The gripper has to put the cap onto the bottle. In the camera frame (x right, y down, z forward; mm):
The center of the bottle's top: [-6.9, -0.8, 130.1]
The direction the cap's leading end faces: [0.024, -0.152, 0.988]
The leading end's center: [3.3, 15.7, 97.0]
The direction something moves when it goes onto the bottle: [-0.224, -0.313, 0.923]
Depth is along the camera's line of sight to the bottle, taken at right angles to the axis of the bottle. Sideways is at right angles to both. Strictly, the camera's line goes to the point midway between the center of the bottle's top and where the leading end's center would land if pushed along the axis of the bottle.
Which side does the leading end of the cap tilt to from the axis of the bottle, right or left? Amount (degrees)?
right, 8 degrees
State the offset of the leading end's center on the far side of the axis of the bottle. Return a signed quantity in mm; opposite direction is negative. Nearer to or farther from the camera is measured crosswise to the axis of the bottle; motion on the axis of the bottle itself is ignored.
5
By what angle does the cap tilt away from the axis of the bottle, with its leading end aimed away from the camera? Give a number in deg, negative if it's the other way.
15
